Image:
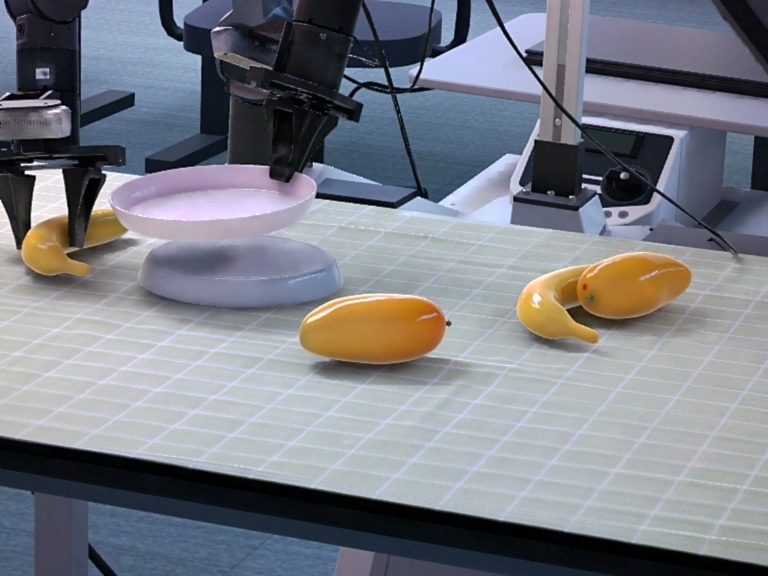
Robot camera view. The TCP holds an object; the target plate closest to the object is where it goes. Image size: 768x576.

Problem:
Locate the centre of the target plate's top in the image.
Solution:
[241, 255]

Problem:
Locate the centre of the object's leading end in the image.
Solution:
[214, 215]

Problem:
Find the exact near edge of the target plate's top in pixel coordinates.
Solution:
[241, 279]

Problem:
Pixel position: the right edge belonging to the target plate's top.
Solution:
[333, 257]

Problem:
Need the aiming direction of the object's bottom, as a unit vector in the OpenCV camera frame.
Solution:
[0.04, 0.95, 0.30]

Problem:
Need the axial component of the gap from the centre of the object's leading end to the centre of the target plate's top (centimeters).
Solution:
4.0 cm

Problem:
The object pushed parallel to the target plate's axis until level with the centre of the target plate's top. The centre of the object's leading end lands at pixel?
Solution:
[213, 259]

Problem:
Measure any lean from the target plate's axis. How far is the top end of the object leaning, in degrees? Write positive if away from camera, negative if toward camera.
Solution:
-2°

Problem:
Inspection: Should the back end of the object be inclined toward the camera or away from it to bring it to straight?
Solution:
The back end should be inclined 2° away from the camera.

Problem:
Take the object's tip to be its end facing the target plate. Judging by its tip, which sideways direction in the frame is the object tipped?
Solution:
Right

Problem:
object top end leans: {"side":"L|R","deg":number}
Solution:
{"side":"L","deg":4}

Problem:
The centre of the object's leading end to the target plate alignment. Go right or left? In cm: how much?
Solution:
right, 2.5 cm

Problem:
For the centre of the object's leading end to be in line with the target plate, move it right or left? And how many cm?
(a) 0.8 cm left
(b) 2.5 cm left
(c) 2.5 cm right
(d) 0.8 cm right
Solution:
c

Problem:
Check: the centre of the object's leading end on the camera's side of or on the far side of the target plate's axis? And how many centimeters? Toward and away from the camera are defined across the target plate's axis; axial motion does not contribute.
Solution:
Hard to tell from this view: probably between 2.2 cm to the camera's side and 0.7 cm to the camera's side. A closer look or another angle would help.
